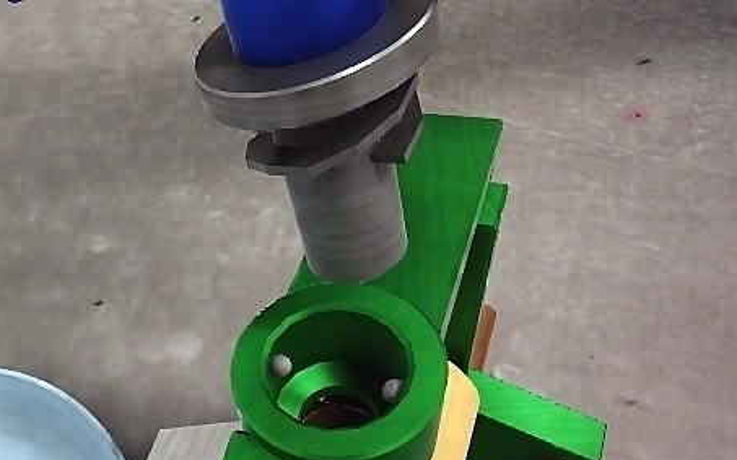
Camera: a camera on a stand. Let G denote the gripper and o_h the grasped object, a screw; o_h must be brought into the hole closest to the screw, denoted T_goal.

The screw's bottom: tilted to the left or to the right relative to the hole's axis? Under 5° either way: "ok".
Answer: Right
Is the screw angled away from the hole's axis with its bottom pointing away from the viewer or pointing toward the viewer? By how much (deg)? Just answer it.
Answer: 11.6° toward
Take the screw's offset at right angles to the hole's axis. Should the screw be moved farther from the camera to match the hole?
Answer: No
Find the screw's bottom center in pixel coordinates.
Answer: [358, 259]
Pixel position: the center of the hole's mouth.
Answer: [335, 364]
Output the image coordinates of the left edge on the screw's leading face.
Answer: [310, 268]
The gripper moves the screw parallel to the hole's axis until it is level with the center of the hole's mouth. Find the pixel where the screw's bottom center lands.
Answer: [359, 334]
